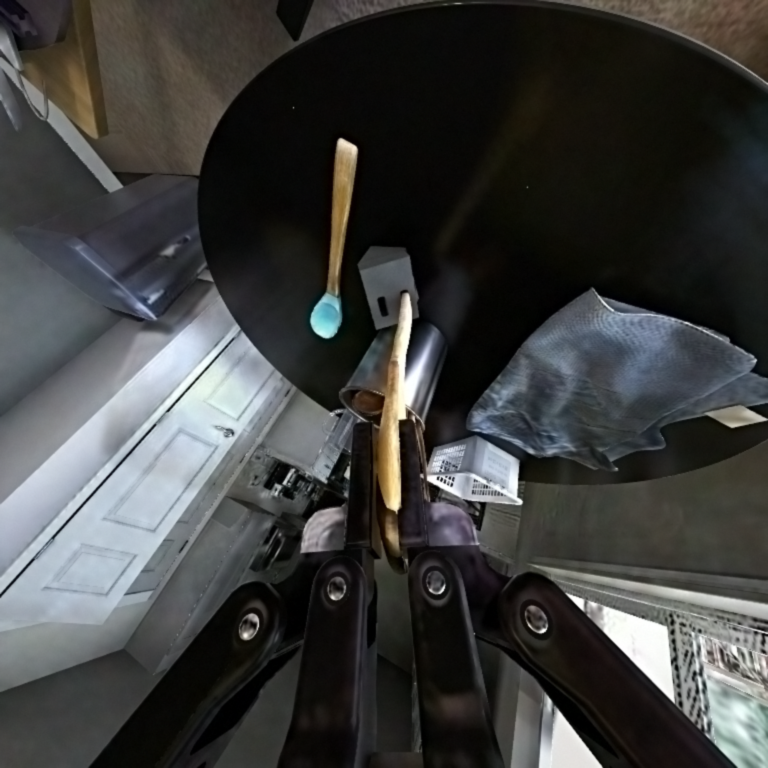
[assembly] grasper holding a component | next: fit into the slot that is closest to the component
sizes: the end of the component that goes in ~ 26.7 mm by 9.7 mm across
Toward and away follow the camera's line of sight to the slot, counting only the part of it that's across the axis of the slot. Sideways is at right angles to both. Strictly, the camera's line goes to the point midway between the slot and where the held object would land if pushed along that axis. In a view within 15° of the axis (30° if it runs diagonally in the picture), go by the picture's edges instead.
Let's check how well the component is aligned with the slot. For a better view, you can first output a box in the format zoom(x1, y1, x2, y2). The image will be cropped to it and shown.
zoom(360, 260, 460, 360)
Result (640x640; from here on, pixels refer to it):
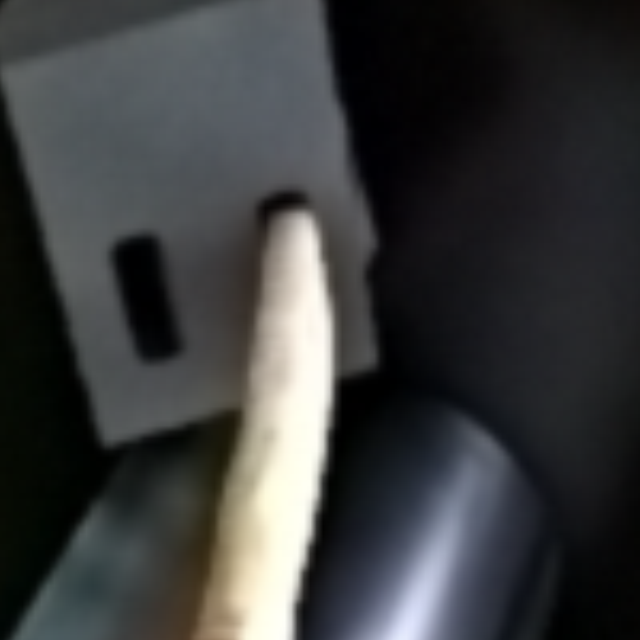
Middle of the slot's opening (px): (293, 257)
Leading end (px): (300, 274)
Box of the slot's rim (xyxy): [258, 190, 325, 321]
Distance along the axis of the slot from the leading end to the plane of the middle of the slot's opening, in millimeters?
Unclear at this size: about 0 to 26 mm. A closer look would help.
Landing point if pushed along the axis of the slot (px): (291, 259)
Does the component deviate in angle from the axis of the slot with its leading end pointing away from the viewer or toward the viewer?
Away
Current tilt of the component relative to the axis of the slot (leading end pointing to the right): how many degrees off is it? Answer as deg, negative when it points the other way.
+8
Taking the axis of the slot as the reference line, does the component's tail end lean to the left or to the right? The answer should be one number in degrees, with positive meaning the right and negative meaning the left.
-8
